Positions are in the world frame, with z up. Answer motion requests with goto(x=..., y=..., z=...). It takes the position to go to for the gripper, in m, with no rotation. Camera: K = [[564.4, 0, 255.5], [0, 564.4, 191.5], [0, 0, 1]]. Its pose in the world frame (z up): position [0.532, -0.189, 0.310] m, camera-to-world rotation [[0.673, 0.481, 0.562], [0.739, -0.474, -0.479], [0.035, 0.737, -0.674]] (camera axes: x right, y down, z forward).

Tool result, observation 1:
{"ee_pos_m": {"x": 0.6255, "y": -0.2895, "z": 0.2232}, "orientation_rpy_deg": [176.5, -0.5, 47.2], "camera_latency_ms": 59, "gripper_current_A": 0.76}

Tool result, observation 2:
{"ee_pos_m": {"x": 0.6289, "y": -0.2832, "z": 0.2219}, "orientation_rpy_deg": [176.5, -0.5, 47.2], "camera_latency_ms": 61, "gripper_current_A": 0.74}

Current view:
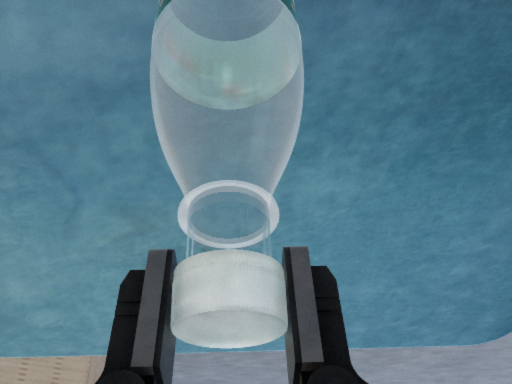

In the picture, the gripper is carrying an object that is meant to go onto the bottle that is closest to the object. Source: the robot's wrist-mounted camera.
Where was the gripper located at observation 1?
{"x": 0.6255, "y": -0.2895, "z": 0.2232}
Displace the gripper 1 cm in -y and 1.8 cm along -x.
goto(x=0.6109, y=-0.2932, z=0.2219)
